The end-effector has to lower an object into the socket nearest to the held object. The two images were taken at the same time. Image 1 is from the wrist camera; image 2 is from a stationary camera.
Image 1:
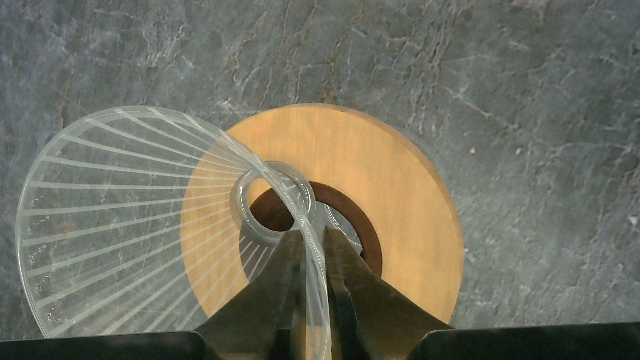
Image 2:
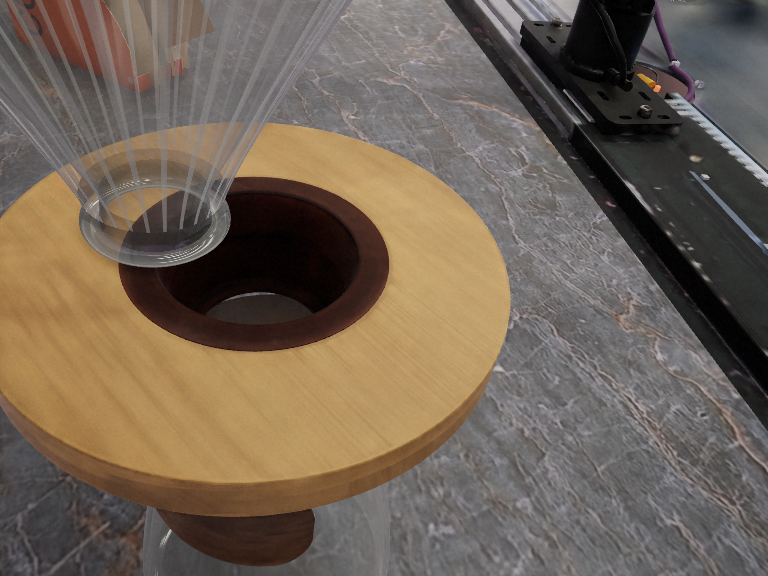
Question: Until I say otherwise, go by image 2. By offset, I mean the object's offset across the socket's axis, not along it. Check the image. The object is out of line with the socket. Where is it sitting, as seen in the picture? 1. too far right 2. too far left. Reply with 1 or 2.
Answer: 2
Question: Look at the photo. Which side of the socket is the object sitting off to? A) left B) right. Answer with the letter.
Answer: A
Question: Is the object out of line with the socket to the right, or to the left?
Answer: left
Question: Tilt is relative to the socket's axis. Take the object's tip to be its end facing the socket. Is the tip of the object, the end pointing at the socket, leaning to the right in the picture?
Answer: No
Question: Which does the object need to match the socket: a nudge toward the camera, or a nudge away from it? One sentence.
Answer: It needs a nudge toward the camera.
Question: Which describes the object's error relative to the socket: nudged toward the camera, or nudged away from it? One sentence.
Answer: It's nudged away from the camera.
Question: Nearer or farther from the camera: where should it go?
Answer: nearer
